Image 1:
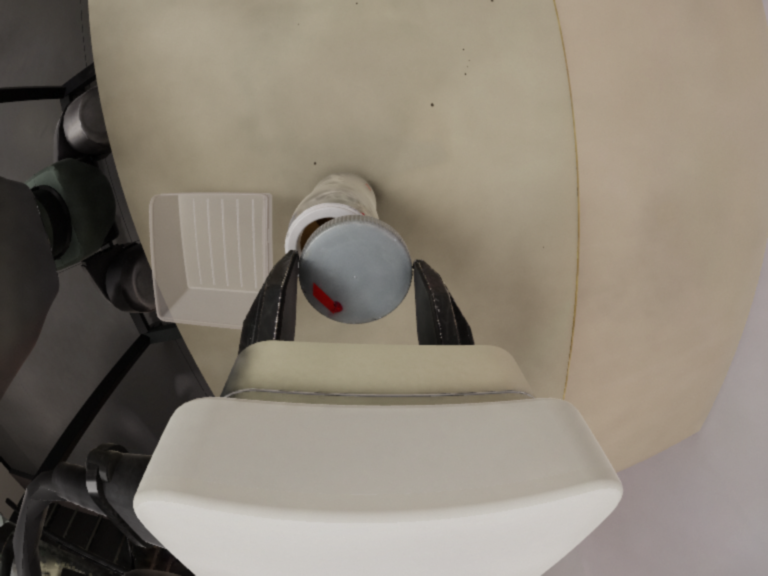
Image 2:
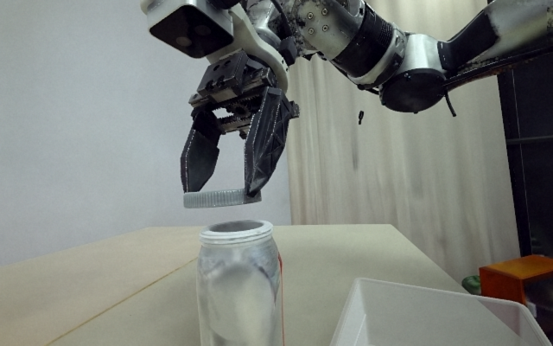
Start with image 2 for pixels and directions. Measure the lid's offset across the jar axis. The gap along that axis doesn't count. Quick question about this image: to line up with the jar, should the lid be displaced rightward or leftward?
It should be displaced rightward.

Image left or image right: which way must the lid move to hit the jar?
Image right

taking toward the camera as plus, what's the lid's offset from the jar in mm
-11.1 mm

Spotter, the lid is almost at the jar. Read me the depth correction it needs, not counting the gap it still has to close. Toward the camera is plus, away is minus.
+11.1 mm
